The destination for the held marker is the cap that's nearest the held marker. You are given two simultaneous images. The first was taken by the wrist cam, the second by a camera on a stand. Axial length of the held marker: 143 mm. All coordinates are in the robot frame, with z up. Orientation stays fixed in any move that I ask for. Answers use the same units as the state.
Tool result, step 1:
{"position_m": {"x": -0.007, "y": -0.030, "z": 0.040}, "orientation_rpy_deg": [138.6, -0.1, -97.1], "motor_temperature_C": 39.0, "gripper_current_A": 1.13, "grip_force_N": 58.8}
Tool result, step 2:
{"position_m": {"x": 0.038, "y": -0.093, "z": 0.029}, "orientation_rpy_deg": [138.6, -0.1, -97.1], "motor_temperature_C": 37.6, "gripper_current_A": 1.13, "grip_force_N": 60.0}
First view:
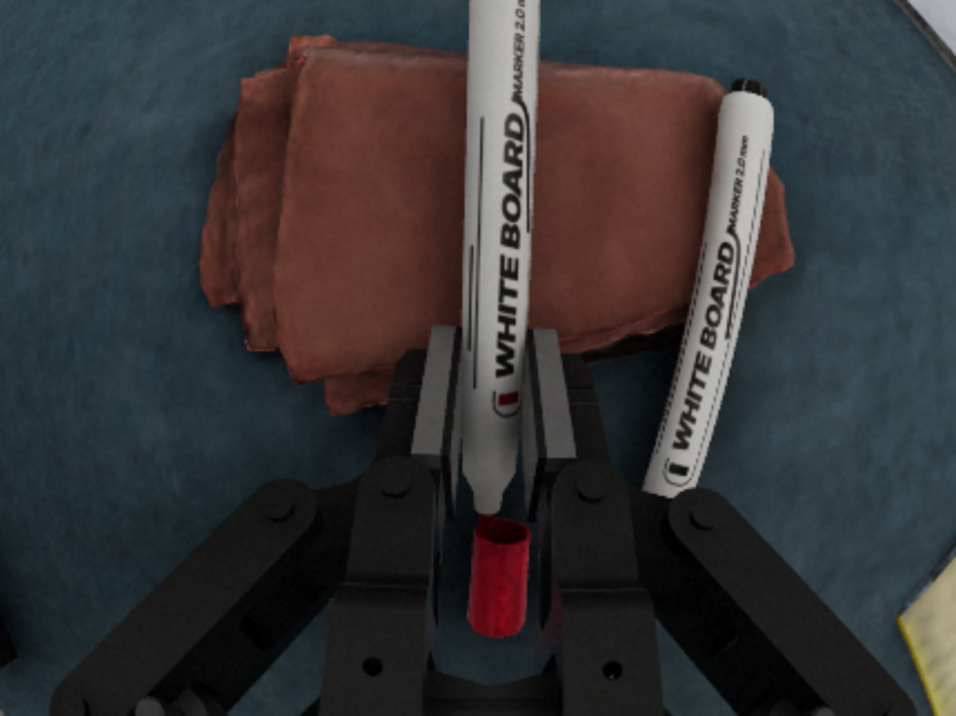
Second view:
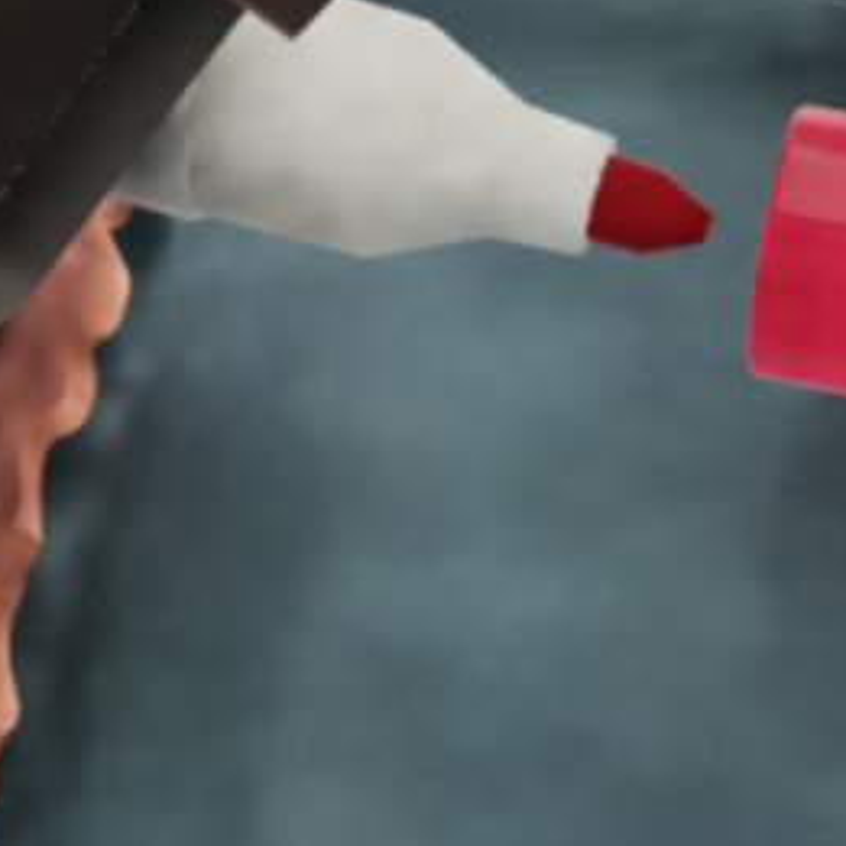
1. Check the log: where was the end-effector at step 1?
{"x": -0.007, "y": -0.030, "z": 0.040}
